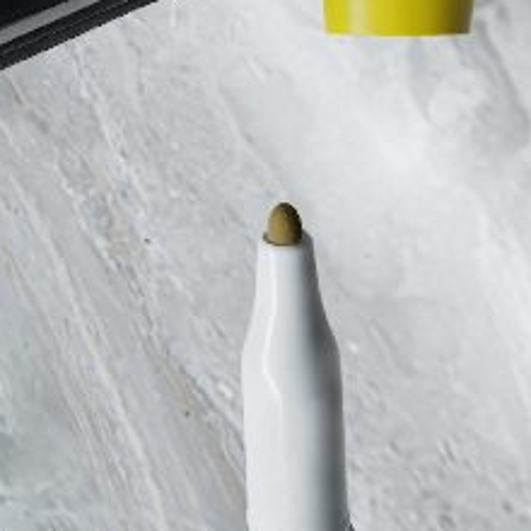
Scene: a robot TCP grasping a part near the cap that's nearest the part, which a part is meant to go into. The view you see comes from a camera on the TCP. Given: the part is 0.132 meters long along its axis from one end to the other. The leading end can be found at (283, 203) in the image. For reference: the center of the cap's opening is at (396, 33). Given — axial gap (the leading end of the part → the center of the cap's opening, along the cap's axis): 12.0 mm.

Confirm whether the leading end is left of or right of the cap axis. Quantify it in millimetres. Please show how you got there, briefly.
Leading end at (283, 203), cap at (396, 33)
Gap along the axis ≈ 12.0 mm
Pushed straight in, it lands at (285, 36)
Its miss has a component of 110.9 px left
Scale that way ≈ 13.78 px/mm
Offset = 110.9 / 13.78 = 8.0 mm
Final answer: Left, 8.0 mm
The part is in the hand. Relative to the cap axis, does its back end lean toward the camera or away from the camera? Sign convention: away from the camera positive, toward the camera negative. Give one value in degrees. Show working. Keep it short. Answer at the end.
Leading end at (283, 203)
20 mm back along its center line: (294, 424)
If it were straight, that would be at (281, 453)
The difference has a component of 24.4 px away from the camera
At about 5.76 px/mm, that's 24.4 / 5.76 = 4.2 mm
Its back end leans asin(4.2 / 20) = 12° that way, so its leading end points toward the camera
Final answer: 12
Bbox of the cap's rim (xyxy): [333, 31, 461, 35]
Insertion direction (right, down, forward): [0.00, -0.97, -0.23]
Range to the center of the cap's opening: 7.3 cm
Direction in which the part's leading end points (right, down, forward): [-0.06, -0.90, -0.43]
